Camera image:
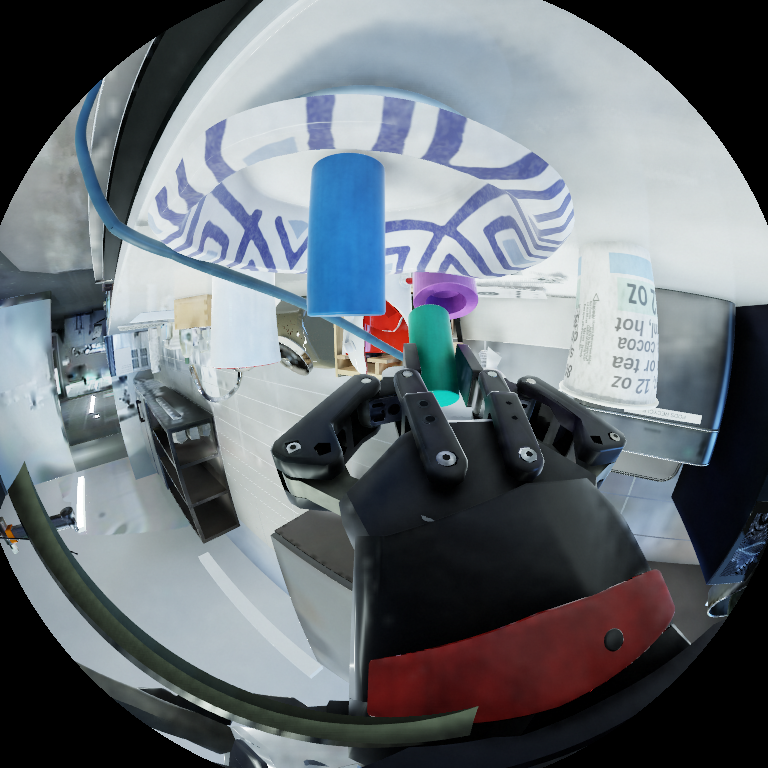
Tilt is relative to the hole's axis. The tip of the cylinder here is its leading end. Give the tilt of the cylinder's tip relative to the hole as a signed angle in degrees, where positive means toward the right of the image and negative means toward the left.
-3°
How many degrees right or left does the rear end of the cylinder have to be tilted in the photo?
3° left.
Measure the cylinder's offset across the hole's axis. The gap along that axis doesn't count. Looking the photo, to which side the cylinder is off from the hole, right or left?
Left
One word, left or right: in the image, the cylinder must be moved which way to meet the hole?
right
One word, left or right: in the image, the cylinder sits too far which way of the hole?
left
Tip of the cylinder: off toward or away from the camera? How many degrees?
Away, 5°
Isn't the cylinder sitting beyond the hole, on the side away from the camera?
No
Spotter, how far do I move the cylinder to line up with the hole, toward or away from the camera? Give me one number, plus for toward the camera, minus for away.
-3.7 mm
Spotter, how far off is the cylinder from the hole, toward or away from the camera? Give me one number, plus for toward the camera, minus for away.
+3.7 mm
